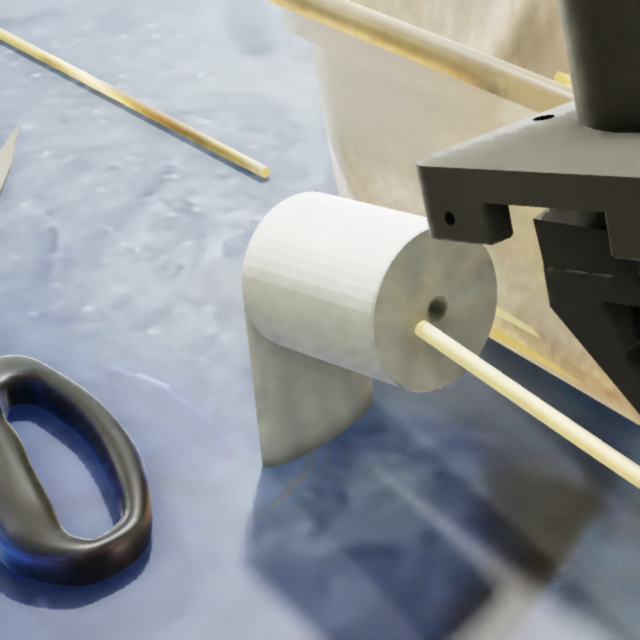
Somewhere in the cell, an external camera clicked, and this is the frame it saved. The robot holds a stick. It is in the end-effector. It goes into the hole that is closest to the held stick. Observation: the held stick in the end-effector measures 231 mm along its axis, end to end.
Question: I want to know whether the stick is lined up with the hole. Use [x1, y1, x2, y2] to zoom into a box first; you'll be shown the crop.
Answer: [370, 260, 520, 410]
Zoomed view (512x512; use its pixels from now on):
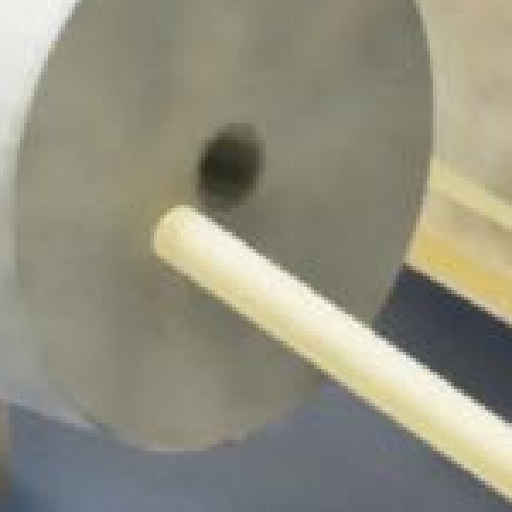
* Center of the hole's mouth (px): (229, 167)
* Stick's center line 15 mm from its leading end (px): (327, 334)
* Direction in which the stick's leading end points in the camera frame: [-0.64, -0.45, 0.63]
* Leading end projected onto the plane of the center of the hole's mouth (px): (159, 226)
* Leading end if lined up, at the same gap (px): (243, 171)

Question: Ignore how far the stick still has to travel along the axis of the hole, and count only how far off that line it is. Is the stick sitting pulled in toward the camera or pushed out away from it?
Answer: Pulled in toward the camera, 4.8 mm.

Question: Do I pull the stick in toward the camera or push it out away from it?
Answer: Push it out away from the camera, 4.8 mm.

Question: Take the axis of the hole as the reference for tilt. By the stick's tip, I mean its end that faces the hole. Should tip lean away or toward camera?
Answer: away

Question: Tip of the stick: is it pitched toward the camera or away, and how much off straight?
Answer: Toward, 8°
